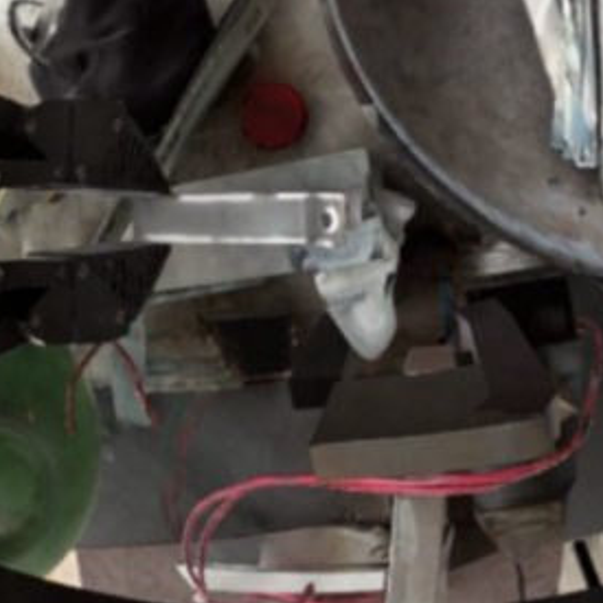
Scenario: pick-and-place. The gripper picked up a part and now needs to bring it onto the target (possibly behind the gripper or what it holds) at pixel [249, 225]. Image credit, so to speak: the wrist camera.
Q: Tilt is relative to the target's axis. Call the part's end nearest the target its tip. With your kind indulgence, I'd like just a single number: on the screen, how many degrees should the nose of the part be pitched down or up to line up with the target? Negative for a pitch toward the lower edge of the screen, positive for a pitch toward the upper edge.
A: -2°
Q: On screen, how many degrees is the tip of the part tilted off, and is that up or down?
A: 2°, up
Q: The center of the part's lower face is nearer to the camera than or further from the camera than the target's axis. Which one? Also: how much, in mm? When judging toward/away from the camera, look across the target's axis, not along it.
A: Nearer, 11.7 mm
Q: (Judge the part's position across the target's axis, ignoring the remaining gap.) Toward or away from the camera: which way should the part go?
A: Away from the camera
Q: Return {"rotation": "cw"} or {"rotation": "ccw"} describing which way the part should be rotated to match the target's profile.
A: {"rotation": "ccw"}
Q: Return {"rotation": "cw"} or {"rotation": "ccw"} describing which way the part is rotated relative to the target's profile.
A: {"rotation": "cw"}
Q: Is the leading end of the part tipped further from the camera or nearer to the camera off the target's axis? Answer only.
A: Further
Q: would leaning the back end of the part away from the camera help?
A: yes
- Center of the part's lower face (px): (263, 209)
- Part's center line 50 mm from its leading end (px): (243, 218)
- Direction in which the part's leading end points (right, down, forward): [0.03, -0.09, 1.00]
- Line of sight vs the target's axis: 19 deg
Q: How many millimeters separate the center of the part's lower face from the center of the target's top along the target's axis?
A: Unclear from this far: probably 4 to 30 mm. A closer look would help.
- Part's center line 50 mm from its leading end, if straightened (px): (225, 216)
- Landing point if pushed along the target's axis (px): (268, 208)
